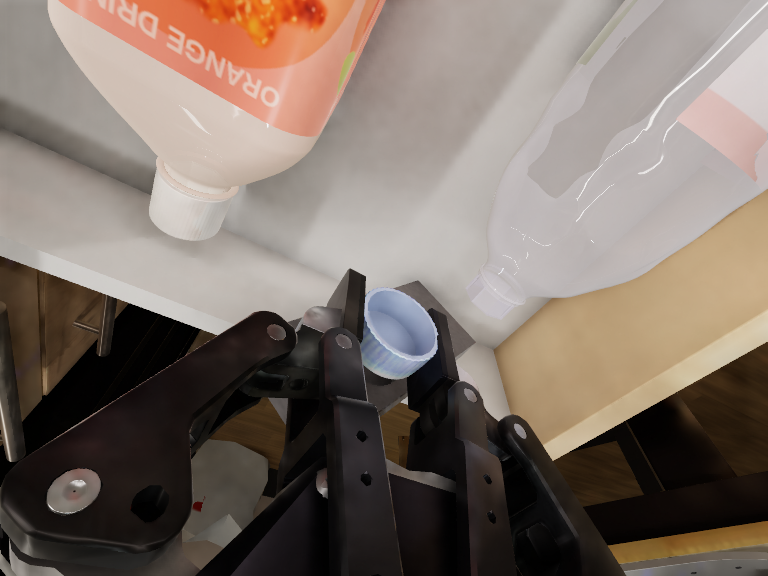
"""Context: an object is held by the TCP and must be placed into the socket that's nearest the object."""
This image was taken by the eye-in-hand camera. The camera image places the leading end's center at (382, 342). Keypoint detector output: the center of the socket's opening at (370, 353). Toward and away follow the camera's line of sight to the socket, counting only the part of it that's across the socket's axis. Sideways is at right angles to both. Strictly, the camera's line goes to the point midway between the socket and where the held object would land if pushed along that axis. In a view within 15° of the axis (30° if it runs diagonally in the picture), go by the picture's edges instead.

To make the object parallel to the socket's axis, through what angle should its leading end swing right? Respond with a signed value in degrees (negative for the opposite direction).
2
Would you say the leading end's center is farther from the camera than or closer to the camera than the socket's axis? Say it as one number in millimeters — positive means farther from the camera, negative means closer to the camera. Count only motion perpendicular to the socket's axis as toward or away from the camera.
-19.6
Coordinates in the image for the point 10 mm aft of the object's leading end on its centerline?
(396, 327)
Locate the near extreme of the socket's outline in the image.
(352, 374)
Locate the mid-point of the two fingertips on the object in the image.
(387, 306)
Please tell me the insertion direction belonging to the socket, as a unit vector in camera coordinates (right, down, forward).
[-0.49, 0.68, 0.55]
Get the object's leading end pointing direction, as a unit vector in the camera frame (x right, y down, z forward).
[-0.51, 0.64, 0.58]
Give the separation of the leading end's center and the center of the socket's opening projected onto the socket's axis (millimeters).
26.4
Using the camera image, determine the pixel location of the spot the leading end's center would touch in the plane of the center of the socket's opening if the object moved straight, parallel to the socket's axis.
(352, 379)
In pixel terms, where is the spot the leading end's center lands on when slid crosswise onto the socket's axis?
(398, 317)
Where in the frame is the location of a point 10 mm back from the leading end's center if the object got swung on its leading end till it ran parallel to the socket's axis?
(395, 326)
